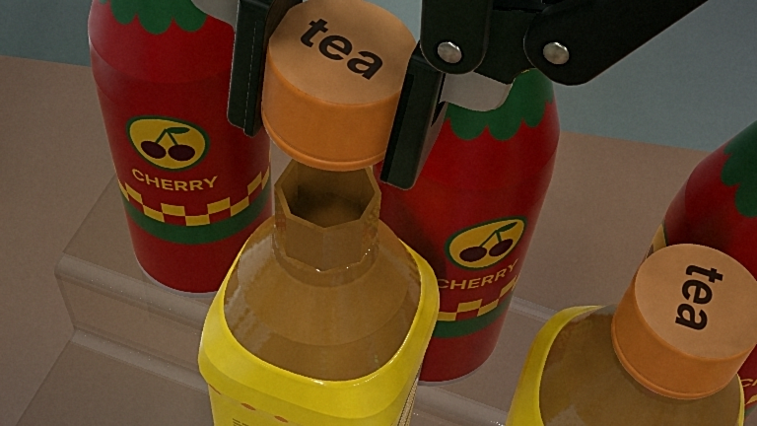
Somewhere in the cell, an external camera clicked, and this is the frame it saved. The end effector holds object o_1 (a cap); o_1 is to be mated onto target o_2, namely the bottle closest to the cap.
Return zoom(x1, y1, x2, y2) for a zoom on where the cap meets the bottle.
zoom(140, 0, 470, 330)
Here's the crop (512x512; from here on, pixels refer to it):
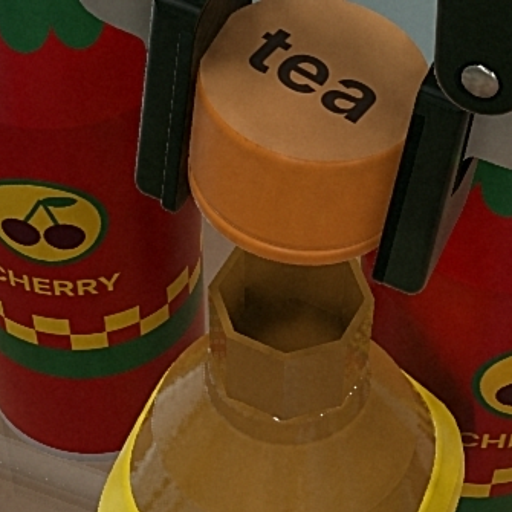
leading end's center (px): [300, 182]
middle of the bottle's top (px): [291, 293]
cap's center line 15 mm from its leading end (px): [312, 105]
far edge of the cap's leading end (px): [303, 101]
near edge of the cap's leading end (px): [296, 269]
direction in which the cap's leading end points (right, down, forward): [-0.14, 0.59, 0.79]
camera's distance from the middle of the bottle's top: 24.8 cm
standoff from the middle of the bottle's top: 31 mm
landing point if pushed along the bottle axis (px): [294, 312]
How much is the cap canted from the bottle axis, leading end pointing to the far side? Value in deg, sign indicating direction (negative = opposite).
-1
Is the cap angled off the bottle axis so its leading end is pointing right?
no
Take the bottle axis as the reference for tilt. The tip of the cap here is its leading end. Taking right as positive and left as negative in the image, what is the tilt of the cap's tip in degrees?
-4°
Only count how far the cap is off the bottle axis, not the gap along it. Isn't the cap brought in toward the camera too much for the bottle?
Yes
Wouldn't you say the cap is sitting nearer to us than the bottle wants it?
Yes
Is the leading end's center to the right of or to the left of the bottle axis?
right
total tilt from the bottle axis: 4 degrees
